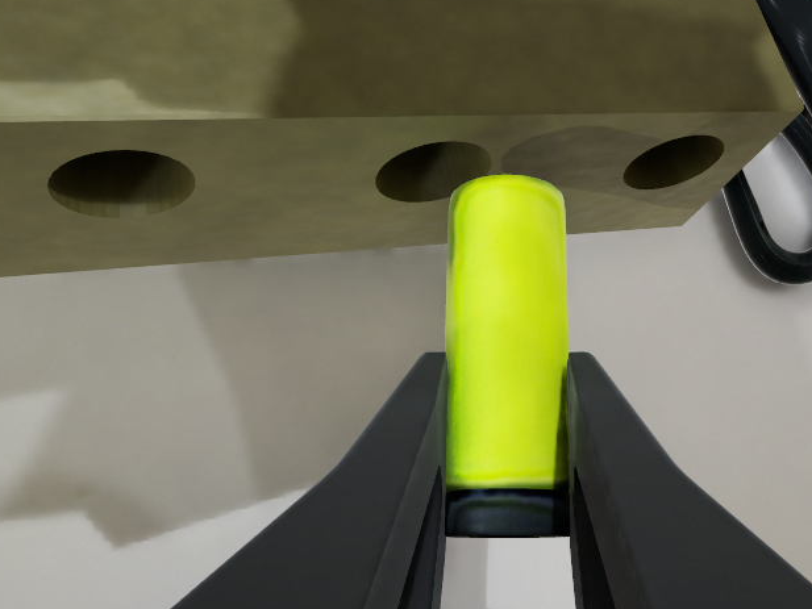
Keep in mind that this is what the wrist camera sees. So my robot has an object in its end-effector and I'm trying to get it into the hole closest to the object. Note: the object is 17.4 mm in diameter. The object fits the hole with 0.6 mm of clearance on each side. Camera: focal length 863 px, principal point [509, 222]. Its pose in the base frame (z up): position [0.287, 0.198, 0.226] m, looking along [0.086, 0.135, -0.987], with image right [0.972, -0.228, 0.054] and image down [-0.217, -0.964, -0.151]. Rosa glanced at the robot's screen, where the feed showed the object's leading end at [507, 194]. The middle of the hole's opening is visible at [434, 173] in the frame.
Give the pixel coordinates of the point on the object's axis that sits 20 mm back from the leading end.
[506, 324]

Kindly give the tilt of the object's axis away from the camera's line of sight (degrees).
67

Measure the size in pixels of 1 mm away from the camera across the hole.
3.0

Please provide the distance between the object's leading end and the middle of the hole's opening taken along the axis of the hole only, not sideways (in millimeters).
8.6

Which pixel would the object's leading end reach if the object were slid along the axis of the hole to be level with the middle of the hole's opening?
[493, 146]

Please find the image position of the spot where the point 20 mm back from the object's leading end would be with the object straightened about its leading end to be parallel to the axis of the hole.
[540, 318]

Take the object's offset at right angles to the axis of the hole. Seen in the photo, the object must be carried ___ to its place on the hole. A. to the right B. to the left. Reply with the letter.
B

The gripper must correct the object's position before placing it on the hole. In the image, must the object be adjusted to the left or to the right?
To the left

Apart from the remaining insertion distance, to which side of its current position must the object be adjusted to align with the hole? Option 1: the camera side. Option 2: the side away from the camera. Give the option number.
2

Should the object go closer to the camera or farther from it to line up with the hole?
Farther

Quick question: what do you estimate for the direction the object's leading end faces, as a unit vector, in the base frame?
[0.23, 0.95, -0.22]

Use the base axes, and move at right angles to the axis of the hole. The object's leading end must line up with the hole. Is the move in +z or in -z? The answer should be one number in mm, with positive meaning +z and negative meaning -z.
-4.4

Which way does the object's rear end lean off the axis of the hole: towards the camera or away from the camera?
Away

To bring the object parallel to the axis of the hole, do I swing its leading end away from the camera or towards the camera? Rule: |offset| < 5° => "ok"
ok

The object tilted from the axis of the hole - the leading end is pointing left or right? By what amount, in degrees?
14° right

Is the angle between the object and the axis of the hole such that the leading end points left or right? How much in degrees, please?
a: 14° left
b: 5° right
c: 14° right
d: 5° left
c

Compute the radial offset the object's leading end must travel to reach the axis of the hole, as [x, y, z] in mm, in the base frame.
[-9.8, -1.3, -4.4]

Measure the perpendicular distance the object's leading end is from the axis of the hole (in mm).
10.8
